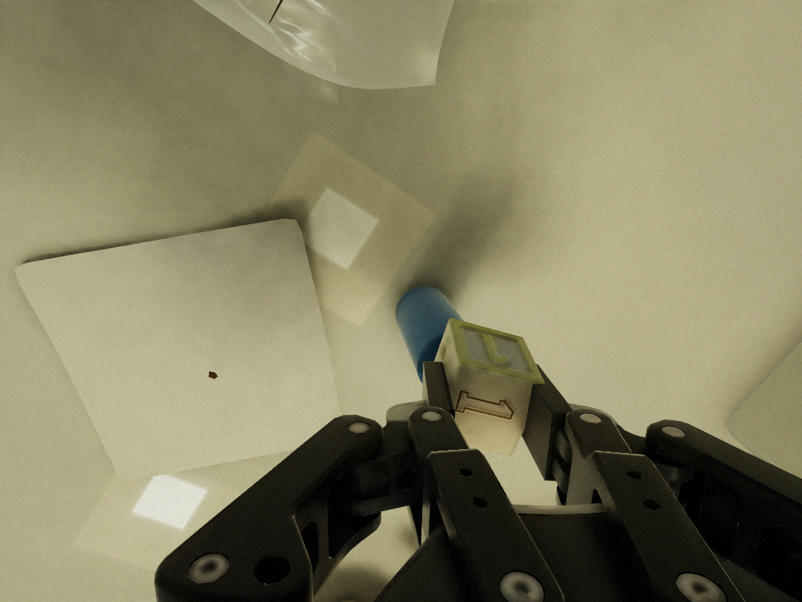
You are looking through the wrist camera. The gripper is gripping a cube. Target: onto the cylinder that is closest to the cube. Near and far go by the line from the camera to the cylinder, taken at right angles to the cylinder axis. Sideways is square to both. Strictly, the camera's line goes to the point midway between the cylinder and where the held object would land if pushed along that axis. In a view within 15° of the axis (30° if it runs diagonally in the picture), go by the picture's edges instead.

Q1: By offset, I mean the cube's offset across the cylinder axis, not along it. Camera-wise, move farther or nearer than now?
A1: Farther

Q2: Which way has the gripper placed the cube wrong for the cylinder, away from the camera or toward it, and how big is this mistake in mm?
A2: Toward the camera, 3 mm.

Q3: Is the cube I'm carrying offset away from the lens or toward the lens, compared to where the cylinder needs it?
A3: It's offset toward the lens.

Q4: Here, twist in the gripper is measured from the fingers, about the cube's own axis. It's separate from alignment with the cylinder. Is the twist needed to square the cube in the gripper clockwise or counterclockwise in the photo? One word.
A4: counterclockwise

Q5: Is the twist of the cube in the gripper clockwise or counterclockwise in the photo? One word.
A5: clockwise

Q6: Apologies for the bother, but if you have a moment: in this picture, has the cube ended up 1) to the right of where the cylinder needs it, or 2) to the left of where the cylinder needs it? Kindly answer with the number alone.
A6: 1

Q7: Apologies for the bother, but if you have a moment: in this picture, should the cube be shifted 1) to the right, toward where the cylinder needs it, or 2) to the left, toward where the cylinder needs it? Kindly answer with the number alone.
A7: 2

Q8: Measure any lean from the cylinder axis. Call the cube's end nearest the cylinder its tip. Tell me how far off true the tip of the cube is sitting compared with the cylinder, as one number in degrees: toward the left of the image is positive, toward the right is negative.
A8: -9.3°
